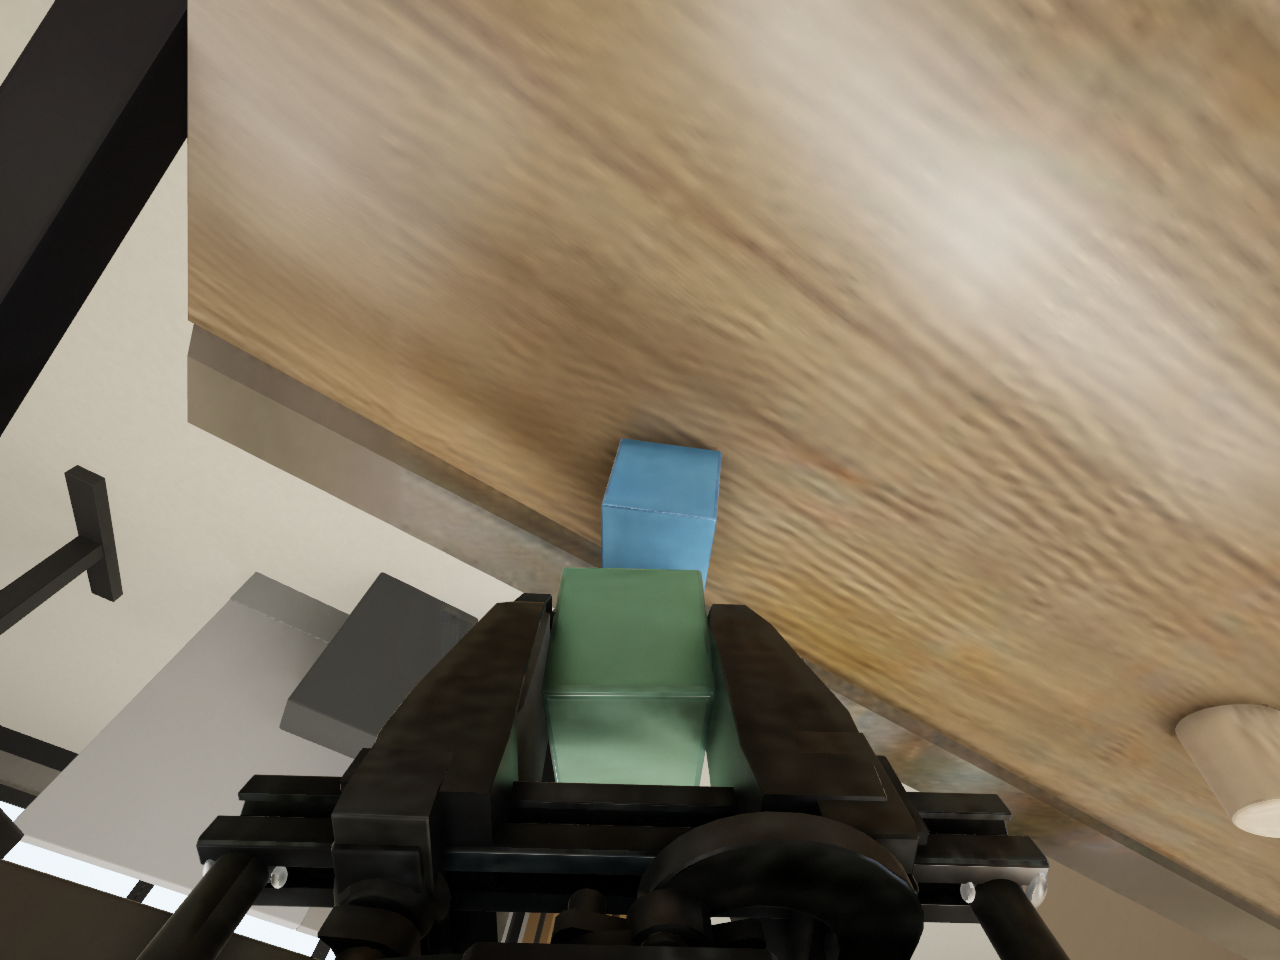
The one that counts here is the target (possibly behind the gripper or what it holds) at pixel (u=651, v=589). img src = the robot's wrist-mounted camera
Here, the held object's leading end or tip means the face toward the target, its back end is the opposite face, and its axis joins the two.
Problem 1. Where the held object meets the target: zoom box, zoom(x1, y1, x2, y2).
zoom(380, 410, 900, 930)
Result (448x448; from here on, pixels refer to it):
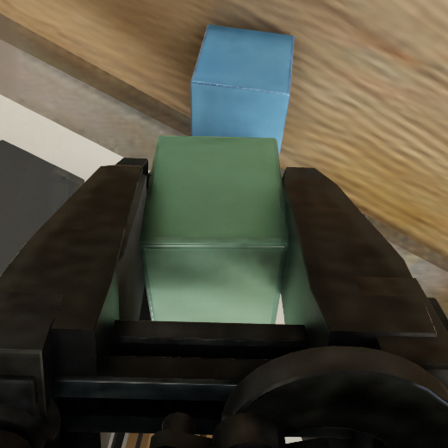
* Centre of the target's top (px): (234, 154)
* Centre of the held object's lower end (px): (216, 210)
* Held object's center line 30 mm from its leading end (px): (213, 319)
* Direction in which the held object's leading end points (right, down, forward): [0.01, -0.58, 0.81]
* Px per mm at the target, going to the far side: 2.0
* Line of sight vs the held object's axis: 54°
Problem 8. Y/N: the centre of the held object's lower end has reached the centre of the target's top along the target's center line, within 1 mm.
No
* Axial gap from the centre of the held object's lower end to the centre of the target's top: 23 mm
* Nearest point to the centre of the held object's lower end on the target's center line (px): (222, 216)
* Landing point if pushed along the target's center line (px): (229, 149)
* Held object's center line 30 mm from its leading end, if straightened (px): (193, 320)
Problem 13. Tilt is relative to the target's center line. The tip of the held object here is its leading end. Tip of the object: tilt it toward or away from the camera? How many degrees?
Toward, 4°
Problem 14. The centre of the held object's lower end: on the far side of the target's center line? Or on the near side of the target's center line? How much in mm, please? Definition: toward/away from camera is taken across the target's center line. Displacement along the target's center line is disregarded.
Near side, 2 mm
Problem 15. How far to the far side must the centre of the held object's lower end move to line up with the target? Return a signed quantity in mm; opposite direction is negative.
+2
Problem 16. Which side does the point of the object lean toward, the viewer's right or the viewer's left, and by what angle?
The viewer's left, 9°
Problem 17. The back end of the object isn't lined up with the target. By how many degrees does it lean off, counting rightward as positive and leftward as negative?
+9°
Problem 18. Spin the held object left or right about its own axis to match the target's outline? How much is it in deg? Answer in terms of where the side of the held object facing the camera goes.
Right, 2°
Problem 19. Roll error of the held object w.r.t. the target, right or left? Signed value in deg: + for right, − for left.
-2
